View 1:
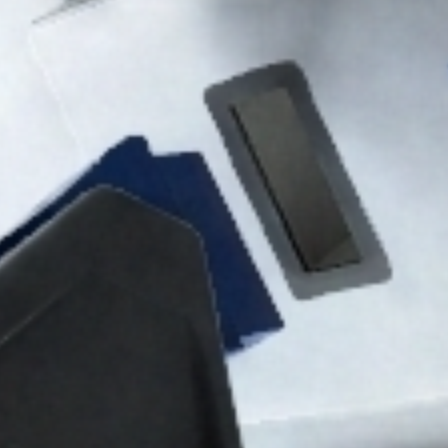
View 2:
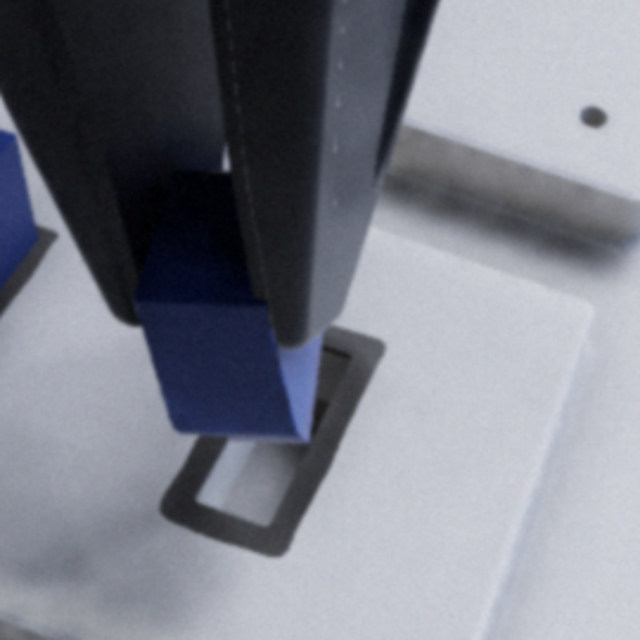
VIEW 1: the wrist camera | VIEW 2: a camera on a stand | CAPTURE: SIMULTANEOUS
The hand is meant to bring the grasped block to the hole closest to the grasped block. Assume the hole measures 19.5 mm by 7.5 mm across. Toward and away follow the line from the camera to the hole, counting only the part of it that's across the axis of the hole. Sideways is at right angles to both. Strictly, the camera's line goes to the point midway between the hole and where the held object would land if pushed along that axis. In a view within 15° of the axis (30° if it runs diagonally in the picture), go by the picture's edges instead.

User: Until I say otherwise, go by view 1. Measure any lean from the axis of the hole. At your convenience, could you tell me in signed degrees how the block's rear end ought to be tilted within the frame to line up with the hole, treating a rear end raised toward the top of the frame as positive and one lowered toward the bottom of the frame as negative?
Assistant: -17°

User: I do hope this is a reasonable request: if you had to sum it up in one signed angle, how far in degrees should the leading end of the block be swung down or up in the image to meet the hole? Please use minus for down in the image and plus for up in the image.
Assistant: +17°

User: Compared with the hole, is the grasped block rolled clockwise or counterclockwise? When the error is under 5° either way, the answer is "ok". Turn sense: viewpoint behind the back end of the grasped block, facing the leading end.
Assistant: counterclockwise

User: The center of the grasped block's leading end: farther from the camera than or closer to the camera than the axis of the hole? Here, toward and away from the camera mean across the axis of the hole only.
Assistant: farther
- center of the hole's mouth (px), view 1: (295, 182)
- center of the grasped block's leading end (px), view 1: (217, 253)
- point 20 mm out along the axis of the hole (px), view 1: (188, 271)
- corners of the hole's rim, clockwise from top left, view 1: (226, 104), (285, 85), (365, 262), (304, 275)
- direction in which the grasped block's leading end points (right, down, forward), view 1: [0.68, -0.08, 0.73]
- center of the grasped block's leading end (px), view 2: (285, 335)
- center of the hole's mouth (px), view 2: (277, 424)
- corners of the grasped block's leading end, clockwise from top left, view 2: (262, 233), (335, 236), (308, 444), (230, 441)
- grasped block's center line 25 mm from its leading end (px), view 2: (213, 240)
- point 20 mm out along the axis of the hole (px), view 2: (277, 305)
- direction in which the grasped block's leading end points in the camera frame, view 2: [0.01, 0.44, 0.90]
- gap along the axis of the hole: 14.8 mm
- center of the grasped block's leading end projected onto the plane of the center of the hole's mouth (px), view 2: (284, 420)
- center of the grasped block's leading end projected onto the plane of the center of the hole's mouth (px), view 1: (294, 189)

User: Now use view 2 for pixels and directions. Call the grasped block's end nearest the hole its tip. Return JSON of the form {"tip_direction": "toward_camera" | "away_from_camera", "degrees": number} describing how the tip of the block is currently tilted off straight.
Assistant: {"tip_direction": "away_from_camera", "degrees": 17}

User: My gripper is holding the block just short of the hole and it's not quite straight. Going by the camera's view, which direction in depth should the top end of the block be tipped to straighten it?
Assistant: Away from the camera
